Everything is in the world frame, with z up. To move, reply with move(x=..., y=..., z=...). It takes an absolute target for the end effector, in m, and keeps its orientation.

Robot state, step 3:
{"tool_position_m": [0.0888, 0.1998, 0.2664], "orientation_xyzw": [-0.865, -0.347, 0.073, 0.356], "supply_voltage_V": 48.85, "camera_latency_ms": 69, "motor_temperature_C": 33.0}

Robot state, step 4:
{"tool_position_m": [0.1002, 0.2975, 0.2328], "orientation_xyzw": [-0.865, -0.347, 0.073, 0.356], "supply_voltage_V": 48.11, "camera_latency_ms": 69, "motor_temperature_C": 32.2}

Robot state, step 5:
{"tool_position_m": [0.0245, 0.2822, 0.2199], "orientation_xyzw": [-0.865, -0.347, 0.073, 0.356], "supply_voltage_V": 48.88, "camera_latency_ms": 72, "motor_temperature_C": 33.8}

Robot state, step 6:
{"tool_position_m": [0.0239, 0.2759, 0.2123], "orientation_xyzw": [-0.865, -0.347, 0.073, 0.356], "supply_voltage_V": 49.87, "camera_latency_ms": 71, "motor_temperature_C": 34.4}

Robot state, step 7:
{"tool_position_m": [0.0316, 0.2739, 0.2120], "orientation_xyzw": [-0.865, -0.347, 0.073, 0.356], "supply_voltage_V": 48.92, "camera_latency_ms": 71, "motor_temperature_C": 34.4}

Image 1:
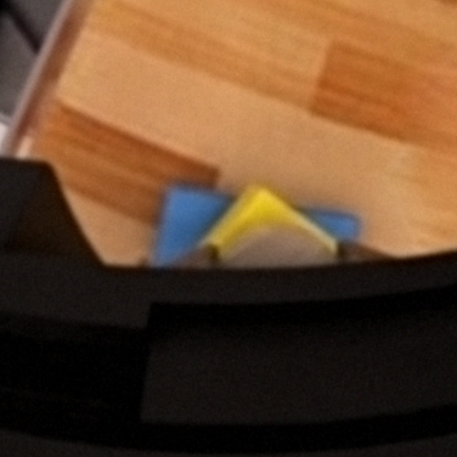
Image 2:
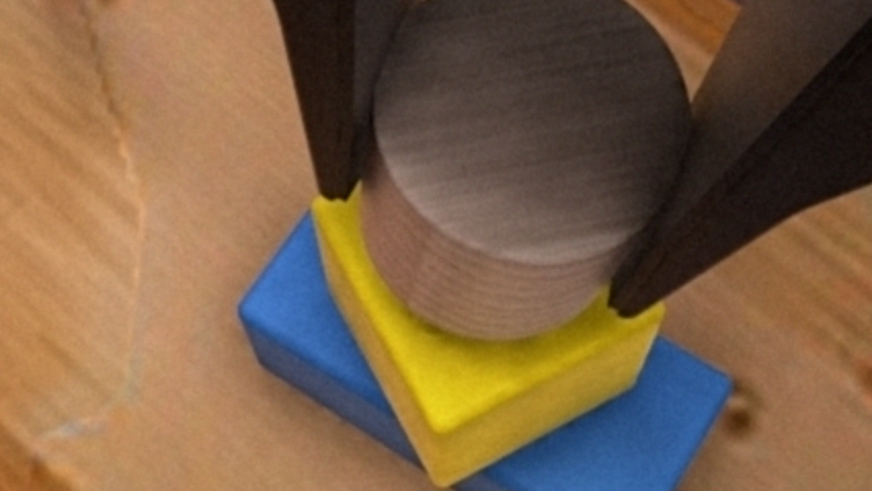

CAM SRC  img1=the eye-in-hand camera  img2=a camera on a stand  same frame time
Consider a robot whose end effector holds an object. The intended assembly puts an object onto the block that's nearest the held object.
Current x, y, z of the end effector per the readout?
[0.0316, 0.2739, 0.2120]
